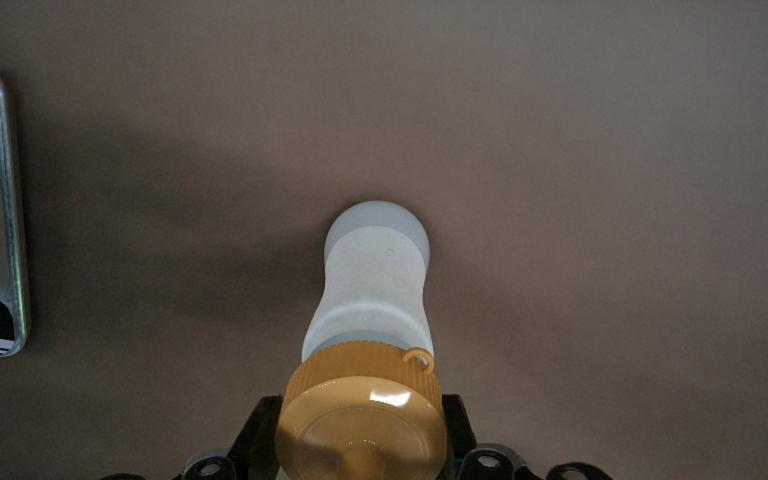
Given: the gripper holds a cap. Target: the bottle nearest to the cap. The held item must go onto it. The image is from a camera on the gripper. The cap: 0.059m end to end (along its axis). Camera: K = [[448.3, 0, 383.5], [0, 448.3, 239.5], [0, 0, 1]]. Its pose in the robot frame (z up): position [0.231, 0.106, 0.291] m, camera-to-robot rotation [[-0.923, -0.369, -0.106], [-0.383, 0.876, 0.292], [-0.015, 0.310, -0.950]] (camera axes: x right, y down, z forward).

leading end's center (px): (364, 405)
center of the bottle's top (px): (367, 366)
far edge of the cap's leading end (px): (359, 463)
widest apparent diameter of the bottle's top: 129 px
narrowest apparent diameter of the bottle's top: 110 px
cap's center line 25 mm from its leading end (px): (360, 468)
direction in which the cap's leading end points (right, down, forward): [0.00, -0.38, 0.93]
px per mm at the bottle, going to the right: 2.6
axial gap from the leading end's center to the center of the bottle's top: 23.3 mm
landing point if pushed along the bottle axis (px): (367, 366)
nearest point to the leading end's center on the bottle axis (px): (363, 406)
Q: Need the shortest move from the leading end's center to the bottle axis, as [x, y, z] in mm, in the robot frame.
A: [0.1, 0.1, 0.0]
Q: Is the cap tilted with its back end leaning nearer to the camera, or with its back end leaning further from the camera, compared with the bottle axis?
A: further
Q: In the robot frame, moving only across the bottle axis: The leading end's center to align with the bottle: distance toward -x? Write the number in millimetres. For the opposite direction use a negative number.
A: -0.1
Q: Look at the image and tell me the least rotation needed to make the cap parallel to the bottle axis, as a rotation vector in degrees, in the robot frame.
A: [3, 2, 0]
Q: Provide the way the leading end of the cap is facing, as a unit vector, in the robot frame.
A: [0.04, -0.06, -1.00]
